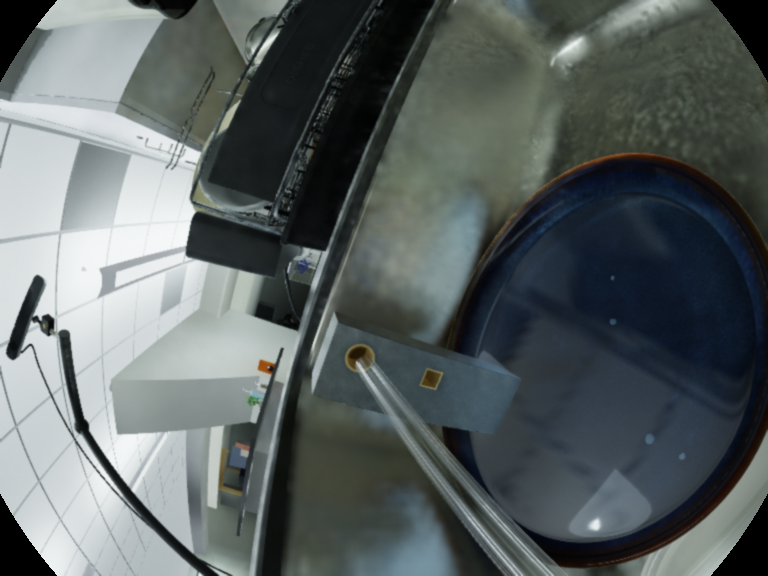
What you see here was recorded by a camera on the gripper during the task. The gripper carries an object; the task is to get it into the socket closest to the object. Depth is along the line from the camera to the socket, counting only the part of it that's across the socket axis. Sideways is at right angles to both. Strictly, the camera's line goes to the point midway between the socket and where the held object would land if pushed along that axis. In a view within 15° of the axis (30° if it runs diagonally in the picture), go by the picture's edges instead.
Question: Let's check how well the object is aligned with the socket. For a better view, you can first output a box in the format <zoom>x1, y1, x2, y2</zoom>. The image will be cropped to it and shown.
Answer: <zoom>290, 310, 390, 410</zoom>
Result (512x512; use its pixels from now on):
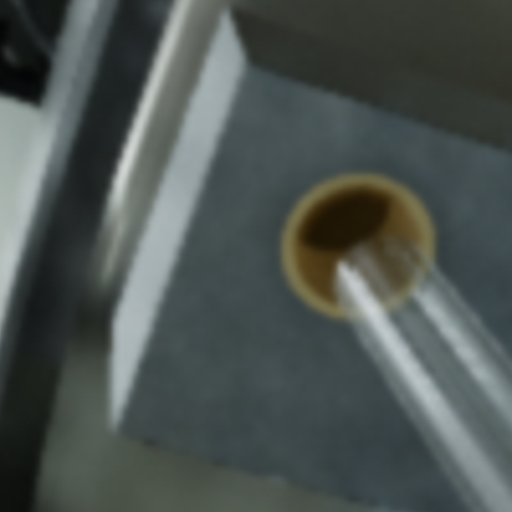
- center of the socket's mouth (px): [358, 247]
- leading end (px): [382, 279]
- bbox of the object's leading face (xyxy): [334, 234, 428, 323]
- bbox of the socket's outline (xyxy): [294, 186, 422, 307]
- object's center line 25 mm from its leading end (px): [489, 428]
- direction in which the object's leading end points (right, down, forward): [-0.34, -0.17, 0.93]
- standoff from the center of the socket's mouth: 17.7 mm
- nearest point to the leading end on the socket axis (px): [389, 316]
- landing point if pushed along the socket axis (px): [351, 214]
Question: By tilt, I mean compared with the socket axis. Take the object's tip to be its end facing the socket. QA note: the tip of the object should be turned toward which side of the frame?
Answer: Right
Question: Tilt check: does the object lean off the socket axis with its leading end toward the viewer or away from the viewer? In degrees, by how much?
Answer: toward, 7 degrees
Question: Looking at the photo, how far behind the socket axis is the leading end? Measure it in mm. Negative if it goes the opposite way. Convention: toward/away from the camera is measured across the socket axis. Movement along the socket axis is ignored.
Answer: -3.2
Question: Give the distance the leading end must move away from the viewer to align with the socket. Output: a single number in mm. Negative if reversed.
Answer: 3.2
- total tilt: 9 degrees
